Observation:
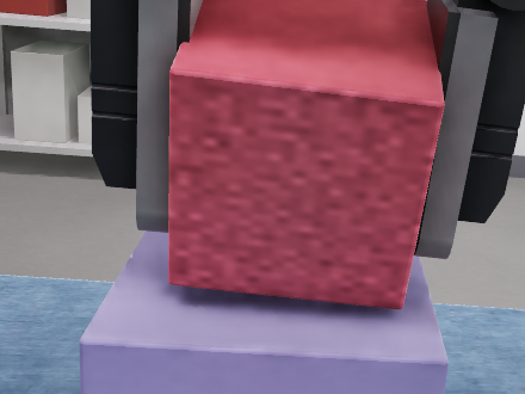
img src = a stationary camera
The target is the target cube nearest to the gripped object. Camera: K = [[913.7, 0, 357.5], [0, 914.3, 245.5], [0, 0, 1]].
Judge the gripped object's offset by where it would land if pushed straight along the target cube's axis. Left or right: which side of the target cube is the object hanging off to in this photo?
right
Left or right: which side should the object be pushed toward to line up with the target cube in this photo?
left
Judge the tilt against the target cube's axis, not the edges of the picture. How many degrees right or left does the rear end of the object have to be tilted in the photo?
2° left.
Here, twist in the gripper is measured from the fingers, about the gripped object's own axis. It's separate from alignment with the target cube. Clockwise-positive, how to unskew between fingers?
-2°
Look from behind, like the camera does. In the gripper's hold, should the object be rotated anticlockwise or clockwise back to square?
It should be rotated anticlockwise by 2 degrees.
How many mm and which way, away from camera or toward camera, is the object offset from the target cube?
5 mm away from the camera.
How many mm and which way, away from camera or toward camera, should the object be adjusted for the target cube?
5 mm toward the camera.
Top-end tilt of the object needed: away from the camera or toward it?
The top end needs tilting 17° away from the camera.
